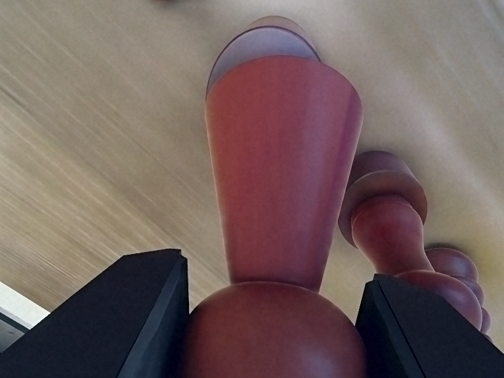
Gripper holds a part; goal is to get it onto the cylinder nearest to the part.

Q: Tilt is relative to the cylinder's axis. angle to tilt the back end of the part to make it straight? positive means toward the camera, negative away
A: +26°

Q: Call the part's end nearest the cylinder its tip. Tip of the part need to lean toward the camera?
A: No

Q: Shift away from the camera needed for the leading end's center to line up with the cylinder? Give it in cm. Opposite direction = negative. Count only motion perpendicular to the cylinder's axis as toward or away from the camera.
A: 0.04

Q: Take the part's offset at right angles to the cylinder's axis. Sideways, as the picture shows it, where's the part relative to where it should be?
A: Too far right

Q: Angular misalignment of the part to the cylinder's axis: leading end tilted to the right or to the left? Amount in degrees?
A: 0°
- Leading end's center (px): [281, 122]
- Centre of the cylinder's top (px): [266, 110]
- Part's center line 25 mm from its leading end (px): [275, 209]
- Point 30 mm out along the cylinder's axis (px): [259, 157]
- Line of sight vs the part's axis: 45°
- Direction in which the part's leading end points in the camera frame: [0.10, -0.83, 0.55]
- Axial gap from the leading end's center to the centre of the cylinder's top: 0.97 cm
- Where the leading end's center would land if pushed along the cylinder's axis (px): [282, 110]
